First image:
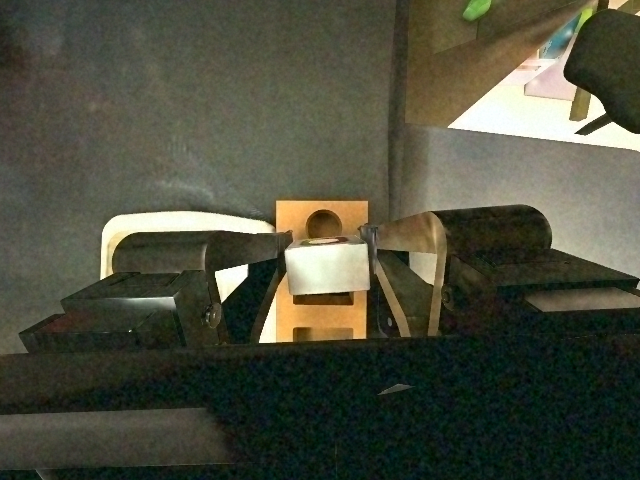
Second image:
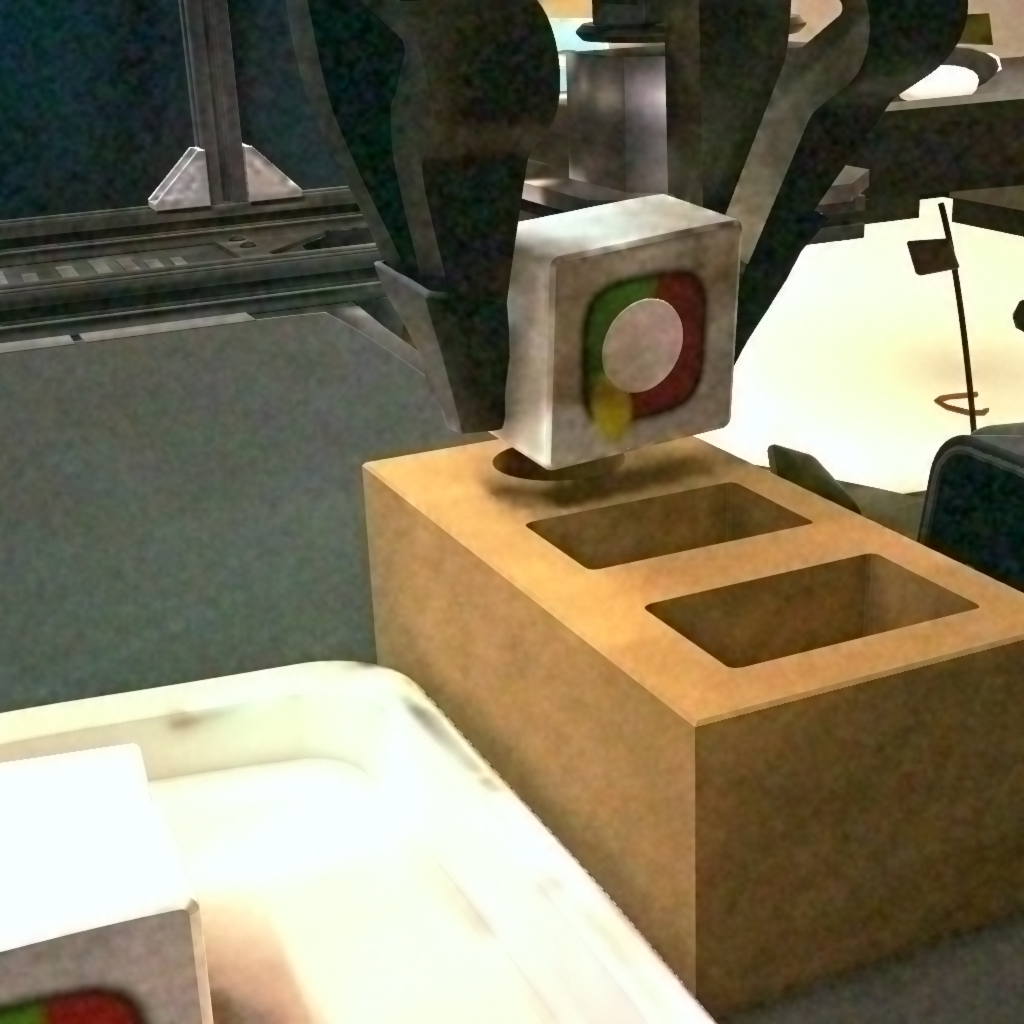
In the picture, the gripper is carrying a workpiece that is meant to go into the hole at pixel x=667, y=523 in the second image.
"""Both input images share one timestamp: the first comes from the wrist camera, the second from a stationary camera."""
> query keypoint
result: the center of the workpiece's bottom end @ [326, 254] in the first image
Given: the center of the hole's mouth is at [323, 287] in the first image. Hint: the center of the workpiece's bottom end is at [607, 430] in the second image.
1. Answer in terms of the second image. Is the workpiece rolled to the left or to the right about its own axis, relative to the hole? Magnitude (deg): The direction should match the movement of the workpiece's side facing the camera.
right, 5°

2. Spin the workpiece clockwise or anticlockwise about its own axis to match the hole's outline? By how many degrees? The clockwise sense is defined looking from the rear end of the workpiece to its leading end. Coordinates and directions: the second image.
clockwise, 5°

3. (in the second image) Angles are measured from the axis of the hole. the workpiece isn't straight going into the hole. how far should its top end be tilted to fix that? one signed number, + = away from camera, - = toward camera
+5°

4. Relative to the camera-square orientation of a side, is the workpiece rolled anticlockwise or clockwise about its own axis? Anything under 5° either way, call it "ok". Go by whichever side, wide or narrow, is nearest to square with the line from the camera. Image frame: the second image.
anticlockwise

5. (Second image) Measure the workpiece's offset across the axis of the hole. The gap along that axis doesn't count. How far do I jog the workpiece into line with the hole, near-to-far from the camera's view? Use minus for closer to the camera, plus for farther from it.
-21 mm

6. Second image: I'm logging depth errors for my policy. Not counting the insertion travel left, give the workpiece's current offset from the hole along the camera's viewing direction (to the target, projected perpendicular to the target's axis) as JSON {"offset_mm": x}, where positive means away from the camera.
{"offset_mm": 21}

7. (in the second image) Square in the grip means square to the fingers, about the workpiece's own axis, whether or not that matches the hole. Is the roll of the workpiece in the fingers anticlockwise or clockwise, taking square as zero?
anticlockwise
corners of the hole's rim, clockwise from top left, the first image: [293, 268], [354, 269], [353, 305], [292, 304]
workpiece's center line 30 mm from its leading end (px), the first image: [326, 266]
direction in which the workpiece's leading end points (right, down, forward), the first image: [0.02, -0.13, 0.99]
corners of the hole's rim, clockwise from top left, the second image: [521, 523], [733, 481], [815, 522], [590, 571]
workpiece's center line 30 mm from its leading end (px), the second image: [609, 259]
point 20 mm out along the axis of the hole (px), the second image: [666, 403]
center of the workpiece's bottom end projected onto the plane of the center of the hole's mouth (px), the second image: [608, 482]
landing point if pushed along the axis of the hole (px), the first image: [325, 252]
